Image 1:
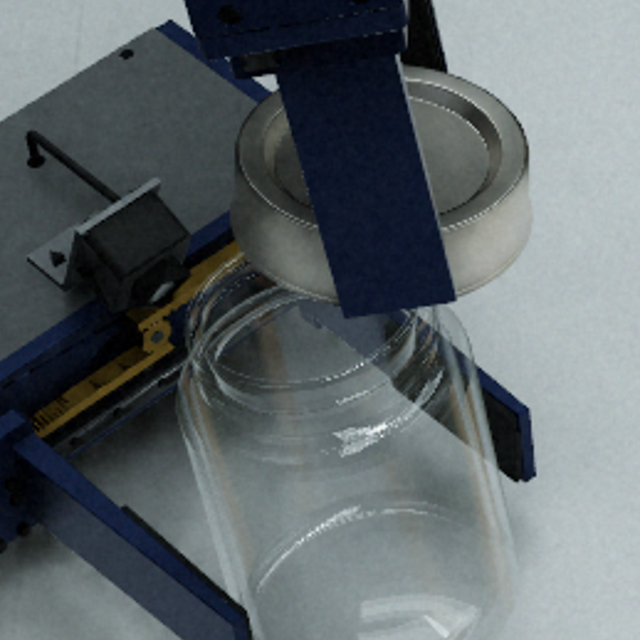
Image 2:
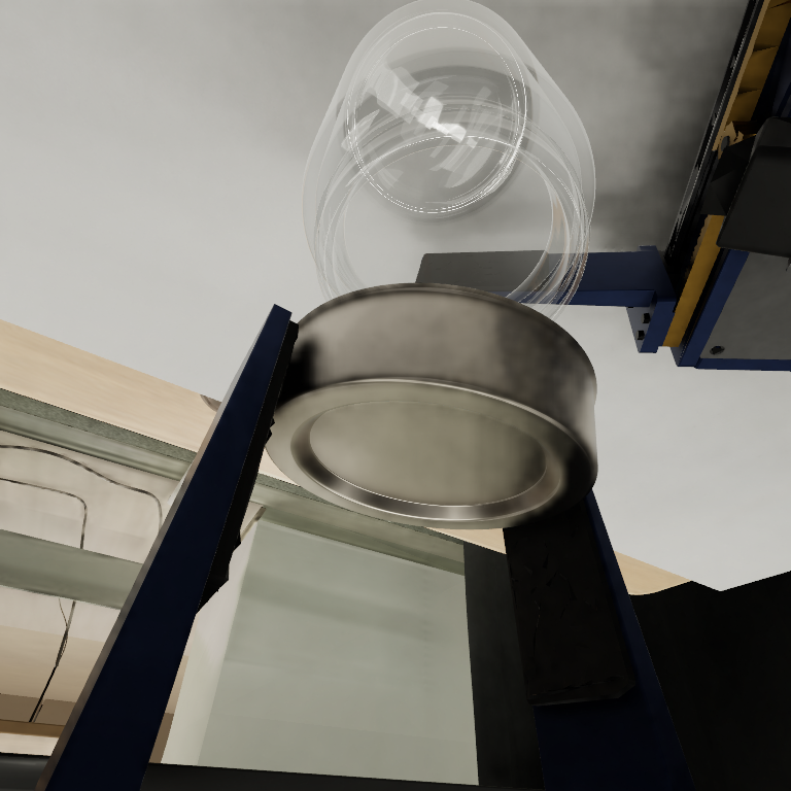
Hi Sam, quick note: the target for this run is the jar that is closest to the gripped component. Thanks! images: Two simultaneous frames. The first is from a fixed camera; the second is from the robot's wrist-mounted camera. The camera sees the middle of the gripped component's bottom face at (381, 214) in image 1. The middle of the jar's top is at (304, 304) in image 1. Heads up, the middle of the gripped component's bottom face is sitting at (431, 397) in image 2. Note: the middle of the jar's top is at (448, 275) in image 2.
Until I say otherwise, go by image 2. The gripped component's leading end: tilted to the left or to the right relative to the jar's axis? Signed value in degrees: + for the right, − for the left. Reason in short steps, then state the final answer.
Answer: Leading end at (431, 397)
20 mm back along its center line: (422, 473)
If it were straight, that would be at (433, 467)
The difference has a component of 12.1 px to the left
At about 4.65 px/mm, that's 12.1 / 4.65 = 2.6 mm
Its tail end leans asin(2.6 / 20) = 7° that way, so its leading end points to the right
So: 7
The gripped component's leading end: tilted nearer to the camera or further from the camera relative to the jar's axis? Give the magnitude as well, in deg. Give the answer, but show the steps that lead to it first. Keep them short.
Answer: If it were straight, the gripped component would be seen about 48° from end-on
It's seen about 56° from end-on
Its tail end leans 56 - 48 = 8° further from the camera, so its leading end points nearer to the camera
So: 8° nearer
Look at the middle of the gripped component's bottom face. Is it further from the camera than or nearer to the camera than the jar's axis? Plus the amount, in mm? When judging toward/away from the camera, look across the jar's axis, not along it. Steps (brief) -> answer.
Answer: Image 2: leading end at (431, 397), jar at (448, 275)
Image 1: leading end at (381, 214), jar at (304, 304)
Let g be the gap along the axis, d the offset away from image 2's camera, and s the offset to the right in image 2
s ≈ -5.5 mm
In image 2 it looks 28.1 mm out along the axis: 0.54 g + 0.84 d + 0.04 s = 28.1
In image 1 it looks 16.4 mm out along the axis: 0.79 g + 0.3 d + 0.54 s = 16.4
Solving: g = 15.5 mm, d = 23.8 mm
So: 23.8 mm further
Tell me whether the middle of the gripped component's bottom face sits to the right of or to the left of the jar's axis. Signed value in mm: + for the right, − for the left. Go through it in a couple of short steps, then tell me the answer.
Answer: Leading end at (431, 397), jar at (448, 275)
Gap along the axis ≈ 15.7 mm
Pushed straight on, it lands at (430, 354)
Its miss has a component of 22.3 px to the left
Scale that way ≈ 4.08 px/mm
Offset = 22.3 / 4.08 = 5.5 mm
So: -5.5
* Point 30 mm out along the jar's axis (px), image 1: (280, 208)
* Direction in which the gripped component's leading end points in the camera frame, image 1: [0.00, 0.79, 0.61]
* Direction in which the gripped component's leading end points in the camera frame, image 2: [0.15, -0.82, 0.55]
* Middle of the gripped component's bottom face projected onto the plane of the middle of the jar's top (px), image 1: (392, 264)
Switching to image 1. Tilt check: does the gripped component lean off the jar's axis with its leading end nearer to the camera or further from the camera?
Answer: Further
